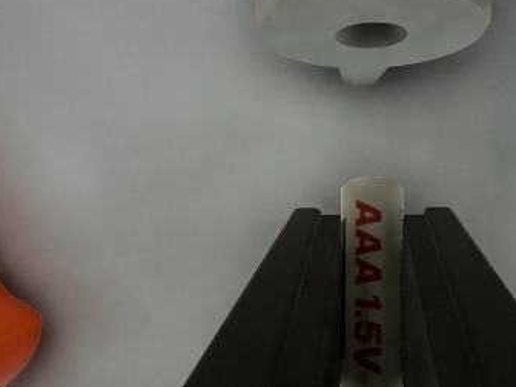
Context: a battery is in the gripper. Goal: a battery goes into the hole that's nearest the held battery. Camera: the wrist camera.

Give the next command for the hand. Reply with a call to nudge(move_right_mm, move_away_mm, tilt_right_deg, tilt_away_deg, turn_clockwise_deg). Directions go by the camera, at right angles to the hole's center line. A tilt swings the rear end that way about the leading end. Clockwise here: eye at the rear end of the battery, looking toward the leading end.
nudge(-0.2, -0.5, 0, 19, 0)

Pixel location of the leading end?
(371, 186)

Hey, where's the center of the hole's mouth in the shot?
(371, 36)

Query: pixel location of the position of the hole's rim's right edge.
(408, 34)

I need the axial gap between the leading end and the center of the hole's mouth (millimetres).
22.7 mm

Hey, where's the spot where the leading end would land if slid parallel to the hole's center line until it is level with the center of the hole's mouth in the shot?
(372, 37)
